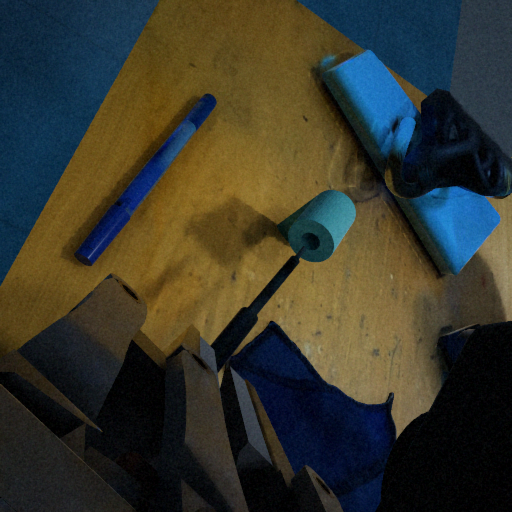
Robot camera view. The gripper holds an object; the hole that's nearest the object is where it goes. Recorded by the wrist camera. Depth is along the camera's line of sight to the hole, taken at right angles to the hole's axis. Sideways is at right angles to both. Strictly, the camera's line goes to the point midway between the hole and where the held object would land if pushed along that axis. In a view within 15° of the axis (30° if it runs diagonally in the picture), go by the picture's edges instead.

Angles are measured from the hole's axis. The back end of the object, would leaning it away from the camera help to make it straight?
No
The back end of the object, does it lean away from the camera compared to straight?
Yes
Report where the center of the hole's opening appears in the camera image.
[310, 241]
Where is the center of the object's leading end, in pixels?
[304, 248]
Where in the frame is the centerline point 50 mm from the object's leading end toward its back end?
[245, 321]
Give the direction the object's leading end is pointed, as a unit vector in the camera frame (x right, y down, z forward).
[0.53, -0.58, 0.62]
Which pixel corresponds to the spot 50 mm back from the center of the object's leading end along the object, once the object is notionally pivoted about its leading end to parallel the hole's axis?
[254, 313]
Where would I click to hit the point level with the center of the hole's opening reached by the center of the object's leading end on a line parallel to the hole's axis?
[309, 241]
